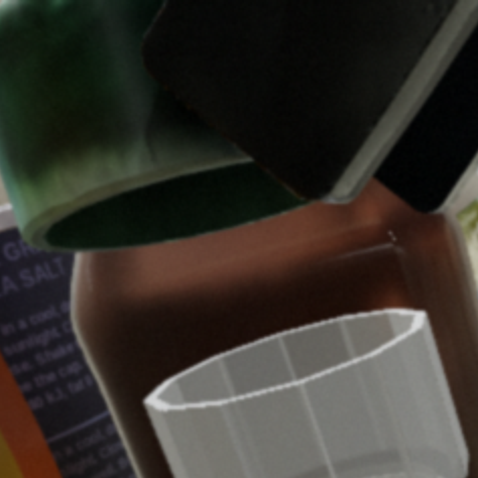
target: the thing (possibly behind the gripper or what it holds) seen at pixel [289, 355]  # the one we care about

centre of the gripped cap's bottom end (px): (211, 206)
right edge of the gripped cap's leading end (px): (383, 164)
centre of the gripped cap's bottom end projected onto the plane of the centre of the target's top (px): (266, 361)
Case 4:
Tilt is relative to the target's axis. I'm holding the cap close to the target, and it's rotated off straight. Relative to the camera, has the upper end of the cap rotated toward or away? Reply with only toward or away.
away
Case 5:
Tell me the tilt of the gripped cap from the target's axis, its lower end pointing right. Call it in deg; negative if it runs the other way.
-2
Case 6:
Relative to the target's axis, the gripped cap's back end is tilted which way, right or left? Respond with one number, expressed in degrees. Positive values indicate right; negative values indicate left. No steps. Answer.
2
